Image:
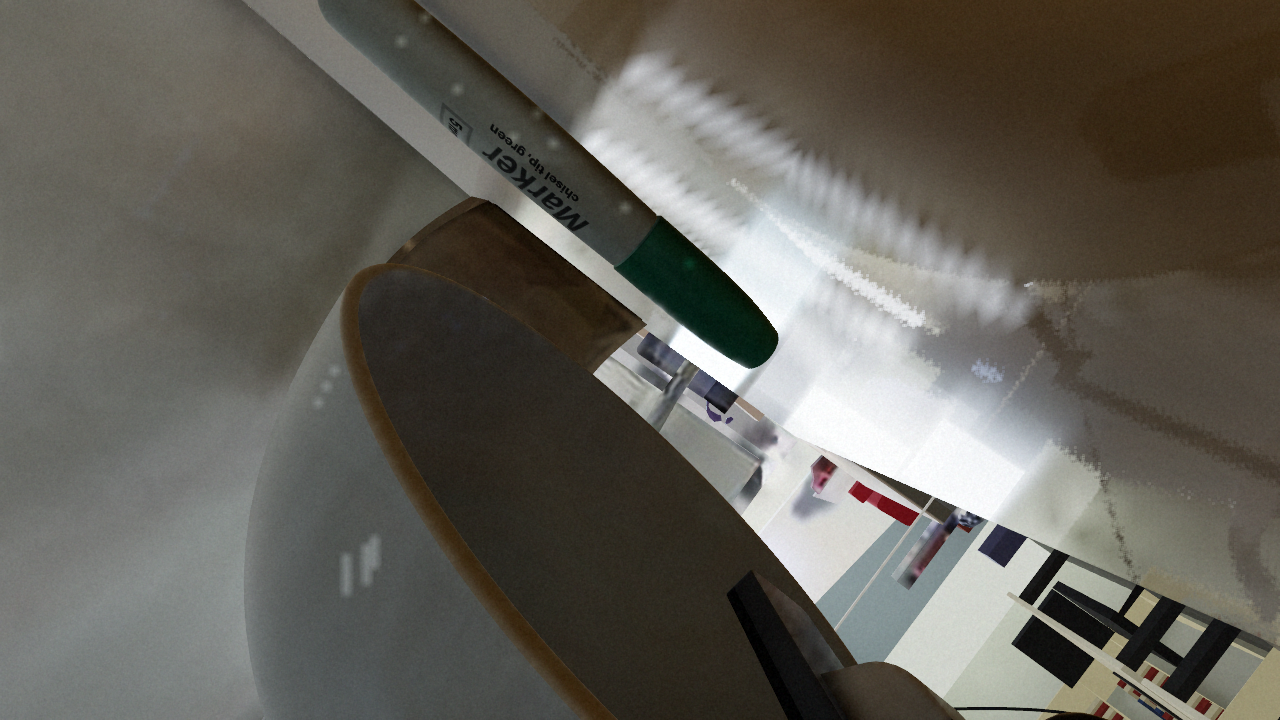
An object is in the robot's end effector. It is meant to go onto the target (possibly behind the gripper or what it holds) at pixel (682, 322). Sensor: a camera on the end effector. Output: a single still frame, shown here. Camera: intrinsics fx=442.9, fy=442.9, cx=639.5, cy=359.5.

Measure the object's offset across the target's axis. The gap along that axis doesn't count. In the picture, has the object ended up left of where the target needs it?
No

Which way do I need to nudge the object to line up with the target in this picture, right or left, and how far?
Left, 18.6 mm

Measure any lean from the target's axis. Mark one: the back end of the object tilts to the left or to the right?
left

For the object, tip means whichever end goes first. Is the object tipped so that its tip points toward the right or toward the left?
Its tip points toward the right.
